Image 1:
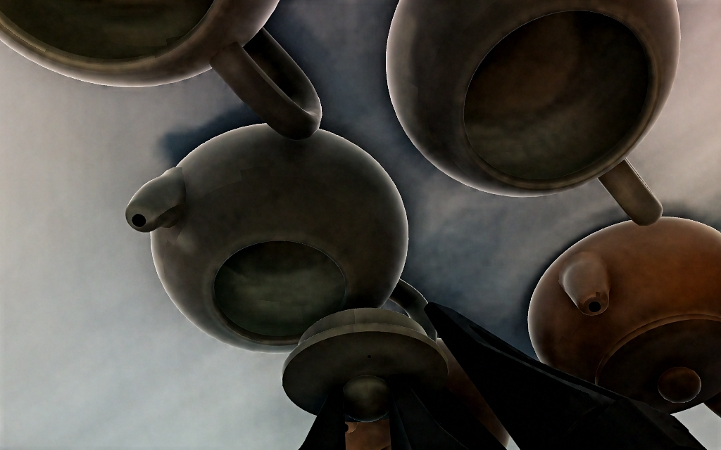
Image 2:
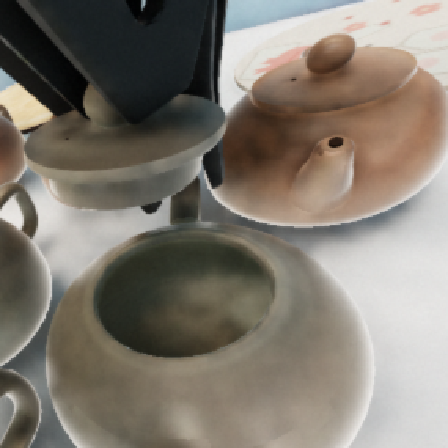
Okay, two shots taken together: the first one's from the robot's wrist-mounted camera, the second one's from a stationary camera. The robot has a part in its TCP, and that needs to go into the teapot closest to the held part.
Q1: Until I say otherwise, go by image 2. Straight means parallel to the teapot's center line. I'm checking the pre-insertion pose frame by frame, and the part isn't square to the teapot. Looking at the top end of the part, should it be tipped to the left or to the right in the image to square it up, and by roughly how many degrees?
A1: To the left, about 7°
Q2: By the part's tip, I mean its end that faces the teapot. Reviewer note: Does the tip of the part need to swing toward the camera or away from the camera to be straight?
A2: The tip needs to swing 3° away from the camera.
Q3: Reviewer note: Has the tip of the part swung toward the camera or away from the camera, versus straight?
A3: The tip has swung 3° toward the camera.
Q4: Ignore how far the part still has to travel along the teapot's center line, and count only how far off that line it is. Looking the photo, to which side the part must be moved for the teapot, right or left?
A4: Right
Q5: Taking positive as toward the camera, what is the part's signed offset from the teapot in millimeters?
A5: -22.1 mm
